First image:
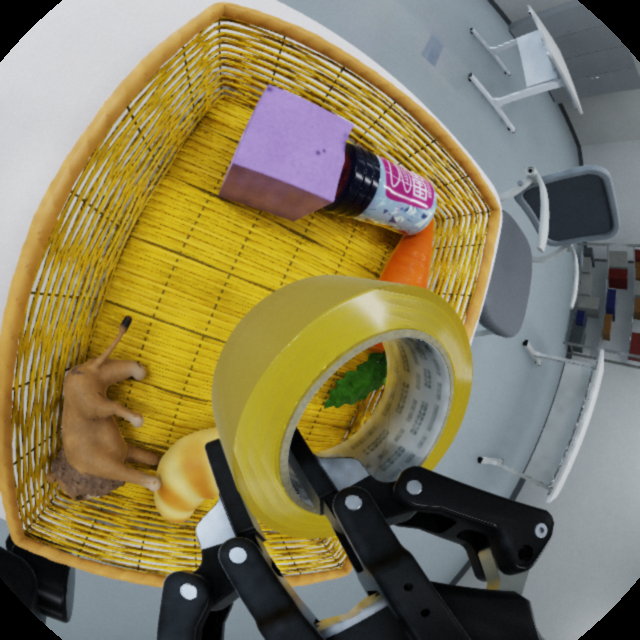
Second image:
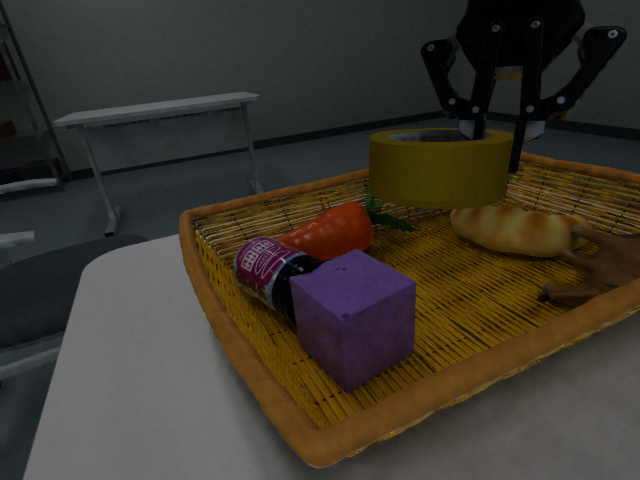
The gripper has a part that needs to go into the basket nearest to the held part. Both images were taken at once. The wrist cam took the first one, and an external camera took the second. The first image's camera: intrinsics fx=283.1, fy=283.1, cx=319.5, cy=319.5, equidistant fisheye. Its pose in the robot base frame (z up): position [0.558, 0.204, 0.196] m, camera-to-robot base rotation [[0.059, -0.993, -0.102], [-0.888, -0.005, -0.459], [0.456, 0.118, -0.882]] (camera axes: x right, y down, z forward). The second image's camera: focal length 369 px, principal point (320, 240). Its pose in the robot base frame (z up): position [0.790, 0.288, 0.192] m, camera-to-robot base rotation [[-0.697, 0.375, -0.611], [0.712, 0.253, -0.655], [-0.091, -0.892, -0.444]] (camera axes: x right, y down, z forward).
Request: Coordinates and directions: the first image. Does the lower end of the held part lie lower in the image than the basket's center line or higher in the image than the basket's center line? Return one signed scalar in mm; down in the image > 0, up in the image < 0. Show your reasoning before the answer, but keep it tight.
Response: Leading end at (326, 389), basket at (294, 357)
Gap along the axis ≈ 11.3 mm
Pushed straight in, it lands at (316, 382)
Its miss has a component of 28.1 px down in the image
Scale that way ≈ 1.85 px/mm
Offset = 28.1 / 1.85 = 15.2 mm
Answer: 15.2
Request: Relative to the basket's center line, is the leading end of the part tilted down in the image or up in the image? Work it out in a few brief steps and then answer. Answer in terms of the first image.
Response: Leading end at (326, 389)
30 mm back along its center line: (361, 417)
If it were straight, that would be at (361, 412)
The difference has a component of 5.5 px down in the image
At about 2.14 px/mm, that's 5.5 / 2.14 = 2.6 mm
Its rear end leans asin(2.6 / 30) = 5° that way, so its leading end points up in the image
Answer: Up
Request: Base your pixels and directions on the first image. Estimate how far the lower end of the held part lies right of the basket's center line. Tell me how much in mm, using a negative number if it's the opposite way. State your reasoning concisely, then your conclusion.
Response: Leading end at (326, 389), basket at (294, 357)
Gap along the axis ≈ 11.3 mm
Pushed straight in, it lands at (316, 382)
Its miss has a component of 21.4 px right
Scale that way ≈ 1.8 px/mm
Offset = 21.4 / 1.8 = 11.9 mm
Answer: 11.9
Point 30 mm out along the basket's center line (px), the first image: (322, 374)
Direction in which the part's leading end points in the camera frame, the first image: [-0.46, -0.20, 0.86]
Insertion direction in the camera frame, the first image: [-0.46, -0.12, 0.88]
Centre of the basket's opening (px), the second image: (438, 210)
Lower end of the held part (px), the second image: (434, 189)
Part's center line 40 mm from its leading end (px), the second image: (437, 142)
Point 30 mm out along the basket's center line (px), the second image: (440, 175)
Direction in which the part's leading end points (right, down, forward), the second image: [0.04, 0.92, 0.38]
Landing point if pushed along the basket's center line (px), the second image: (433, 201)
